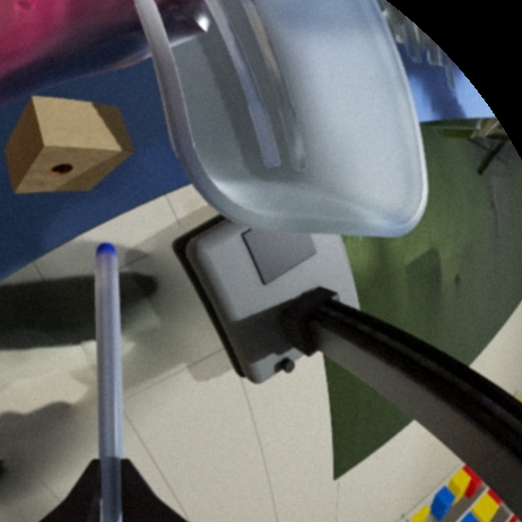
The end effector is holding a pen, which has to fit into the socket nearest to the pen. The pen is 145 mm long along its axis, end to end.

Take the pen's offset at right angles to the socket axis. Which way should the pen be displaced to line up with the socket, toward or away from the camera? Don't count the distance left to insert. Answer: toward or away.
toward
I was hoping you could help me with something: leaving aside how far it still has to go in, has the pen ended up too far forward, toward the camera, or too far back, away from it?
back
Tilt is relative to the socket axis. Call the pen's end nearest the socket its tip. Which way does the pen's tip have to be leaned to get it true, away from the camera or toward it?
Toward
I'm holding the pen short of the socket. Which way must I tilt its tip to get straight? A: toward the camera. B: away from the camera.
A
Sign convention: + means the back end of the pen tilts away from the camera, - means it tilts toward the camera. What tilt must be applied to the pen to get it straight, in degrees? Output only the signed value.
+14
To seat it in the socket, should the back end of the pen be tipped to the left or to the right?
right
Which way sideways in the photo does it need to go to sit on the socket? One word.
left
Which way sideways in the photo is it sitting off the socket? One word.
right
